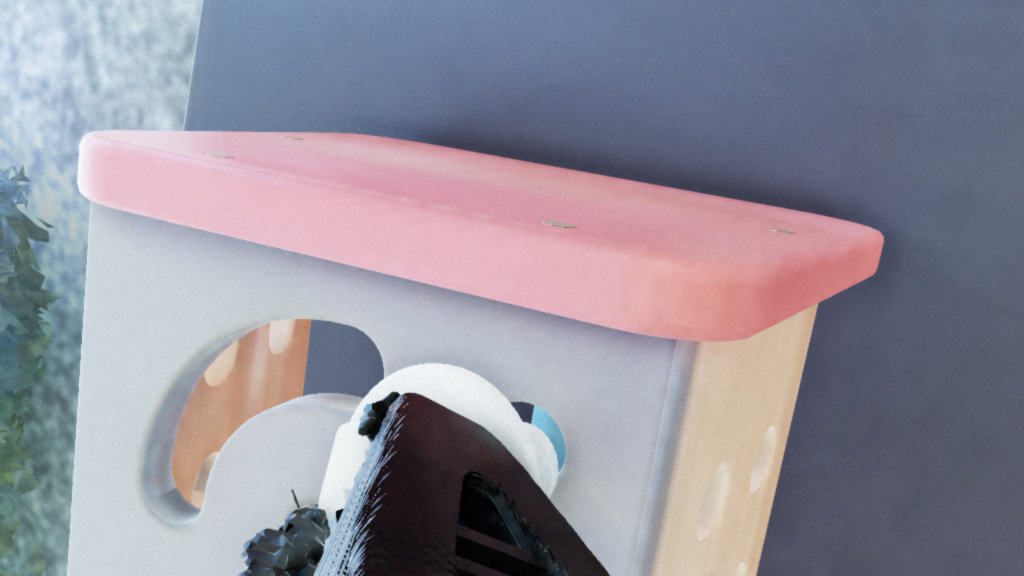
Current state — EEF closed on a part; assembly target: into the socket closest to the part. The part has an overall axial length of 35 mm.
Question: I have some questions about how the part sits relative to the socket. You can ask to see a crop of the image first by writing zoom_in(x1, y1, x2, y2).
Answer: zoom_in(410, 326, 660, 576)
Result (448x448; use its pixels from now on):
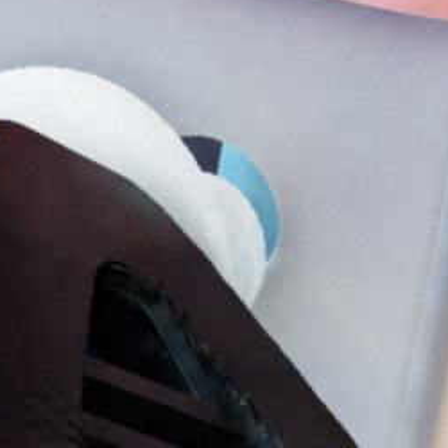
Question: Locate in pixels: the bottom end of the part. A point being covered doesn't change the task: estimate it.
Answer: [207, 249]
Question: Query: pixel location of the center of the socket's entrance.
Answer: [198, 217]
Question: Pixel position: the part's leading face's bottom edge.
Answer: [200, 325]
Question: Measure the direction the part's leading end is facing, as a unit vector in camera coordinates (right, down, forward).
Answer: [0.54, 0.06, 0.84]
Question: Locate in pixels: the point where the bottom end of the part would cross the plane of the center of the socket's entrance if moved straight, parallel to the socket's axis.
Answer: [230, 230]
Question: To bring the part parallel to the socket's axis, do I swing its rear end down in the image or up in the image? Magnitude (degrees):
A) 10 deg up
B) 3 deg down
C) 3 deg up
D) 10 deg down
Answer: D
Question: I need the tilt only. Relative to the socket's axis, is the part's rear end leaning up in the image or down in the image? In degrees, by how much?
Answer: Up, 10 deg
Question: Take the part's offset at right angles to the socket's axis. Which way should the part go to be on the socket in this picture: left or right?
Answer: left
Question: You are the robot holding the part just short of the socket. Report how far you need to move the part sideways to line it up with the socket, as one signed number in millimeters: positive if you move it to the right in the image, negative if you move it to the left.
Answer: -3.2 mm
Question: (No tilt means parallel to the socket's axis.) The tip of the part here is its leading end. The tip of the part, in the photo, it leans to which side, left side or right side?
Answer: right
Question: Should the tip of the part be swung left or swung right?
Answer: It should be swung left.
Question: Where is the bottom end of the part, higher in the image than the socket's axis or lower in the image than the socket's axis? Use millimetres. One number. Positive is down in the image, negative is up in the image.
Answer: 0.8
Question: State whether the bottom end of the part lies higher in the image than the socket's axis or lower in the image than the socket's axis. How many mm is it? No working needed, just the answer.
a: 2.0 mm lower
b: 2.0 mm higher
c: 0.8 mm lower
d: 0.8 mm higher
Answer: c
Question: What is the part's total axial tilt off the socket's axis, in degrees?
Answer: 15 deg
